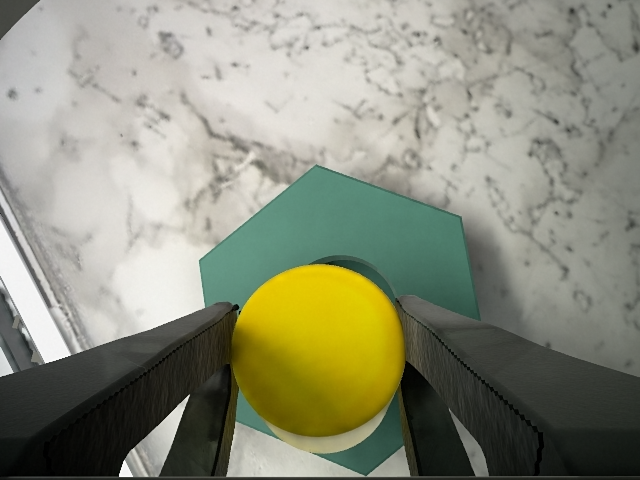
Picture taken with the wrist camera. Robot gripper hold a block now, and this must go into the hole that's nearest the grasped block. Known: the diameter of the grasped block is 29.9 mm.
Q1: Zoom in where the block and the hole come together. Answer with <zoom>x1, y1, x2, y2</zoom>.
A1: <zoom>170, 160, 490, 480</zoom>
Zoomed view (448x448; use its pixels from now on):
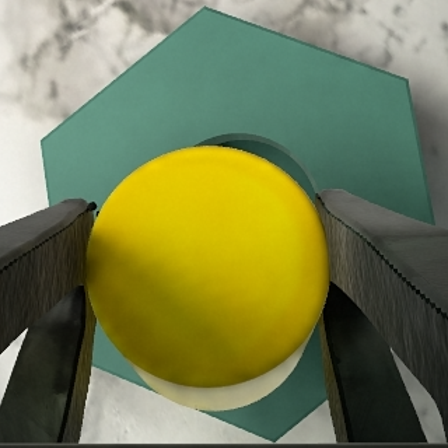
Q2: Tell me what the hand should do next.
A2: Swing the block's back end 3 degrees left and 20 degrees down in the image, pivoting on its leading end. Move the block 3 mm right and 14 mm up in the image. Then guide it straight in.
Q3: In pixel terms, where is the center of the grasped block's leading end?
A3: (214, 309)
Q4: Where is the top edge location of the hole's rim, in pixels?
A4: (237, 133)
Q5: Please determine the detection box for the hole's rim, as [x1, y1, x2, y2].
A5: [154, 133, 323, 303]
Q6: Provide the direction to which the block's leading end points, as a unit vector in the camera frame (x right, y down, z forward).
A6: [0.03, 0.43, 0.90]
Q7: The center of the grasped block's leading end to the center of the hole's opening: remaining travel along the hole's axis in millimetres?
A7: Unclear when looking along the axis: roughly 9 to 25 mm. A side view would help.
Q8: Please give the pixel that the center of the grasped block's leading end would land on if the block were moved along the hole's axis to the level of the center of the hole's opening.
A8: (224, 291)
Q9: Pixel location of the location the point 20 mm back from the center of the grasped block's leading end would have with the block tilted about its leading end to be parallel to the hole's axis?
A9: (201, 331)
